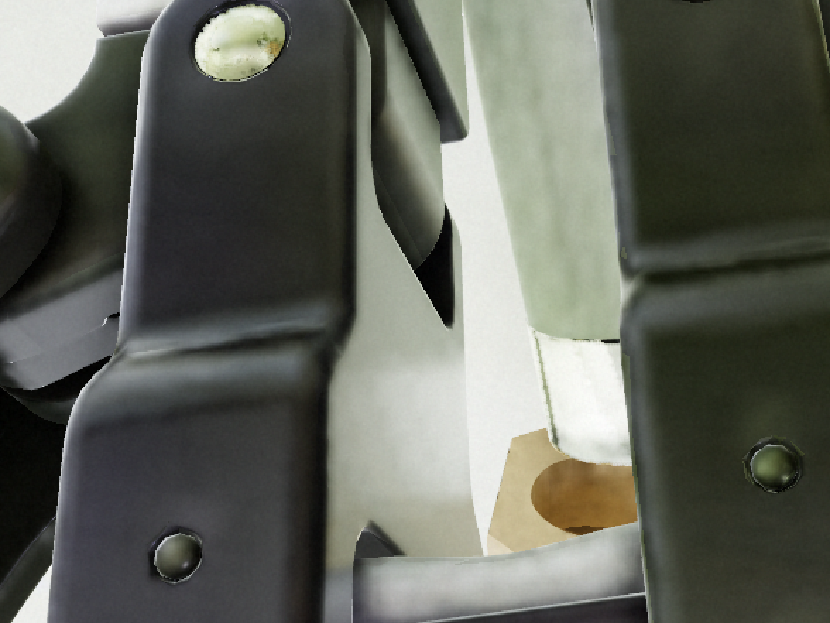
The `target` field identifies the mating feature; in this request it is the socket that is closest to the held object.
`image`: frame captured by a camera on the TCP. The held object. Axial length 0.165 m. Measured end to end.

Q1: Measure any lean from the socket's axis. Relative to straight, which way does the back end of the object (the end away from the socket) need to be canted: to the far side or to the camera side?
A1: Camera side

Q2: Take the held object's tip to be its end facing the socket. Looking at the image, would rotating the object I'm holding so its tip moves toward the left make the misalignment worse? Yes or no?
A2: No

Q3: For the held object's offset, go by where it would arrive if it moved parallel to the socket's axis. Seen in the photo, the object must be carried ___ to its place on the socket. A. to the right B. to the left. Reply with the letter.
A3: B

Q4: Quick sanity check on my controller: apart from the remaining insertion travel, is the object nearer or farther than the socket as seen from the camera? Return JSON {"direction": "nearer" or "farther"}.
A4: {"direction": "nearer"}
